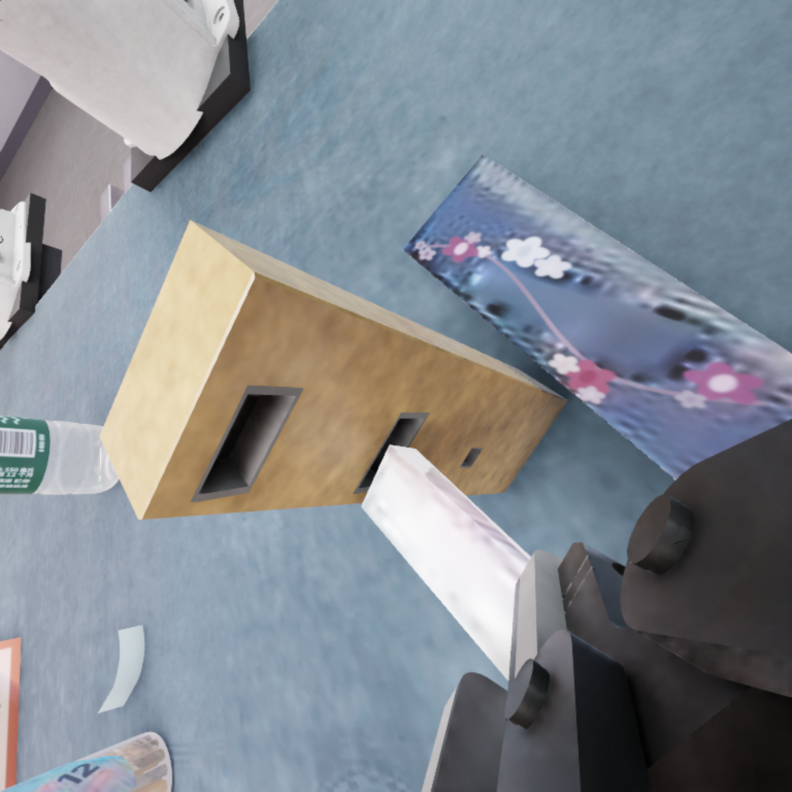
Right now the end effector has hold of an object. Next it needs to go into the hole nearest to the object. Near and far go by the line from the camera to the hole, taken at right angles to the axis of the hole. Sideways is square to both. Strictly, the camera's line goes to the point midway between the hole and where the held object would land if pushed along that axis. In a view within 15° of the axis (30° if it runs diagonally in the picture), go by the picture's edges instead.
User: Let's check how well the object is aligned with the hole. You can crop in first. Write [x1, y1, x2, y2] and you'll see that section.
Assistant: [240, 400, 560, 720]
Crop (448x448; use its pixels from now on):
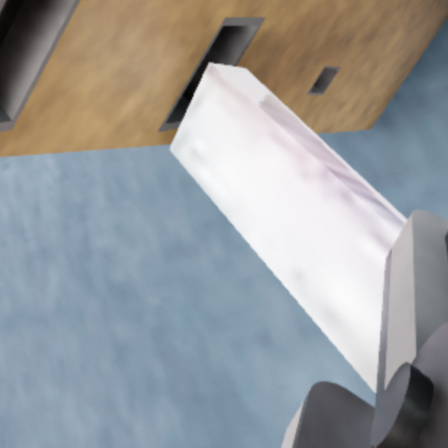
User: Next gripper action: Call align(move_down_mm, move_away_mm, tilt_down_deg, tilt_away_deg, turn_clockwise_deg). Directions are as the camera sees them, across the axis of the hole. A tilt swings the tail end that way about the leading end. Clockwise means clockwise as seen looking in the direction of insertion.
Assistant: align(-5.9, 0.8, -1, 16, 1)
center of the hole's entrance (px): (212, 74)
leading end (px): (203, 106)
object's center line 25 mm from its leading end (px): (275, 183)
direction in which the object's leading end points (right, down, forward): [-0.50, -0.39, 0.77]
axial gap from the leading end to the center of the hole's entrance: 4.1 mm
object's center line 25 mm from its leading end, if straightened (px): (290, 194)
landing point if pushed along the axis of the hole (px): (190, 93)
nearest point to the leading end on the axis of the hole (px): (225, 86)
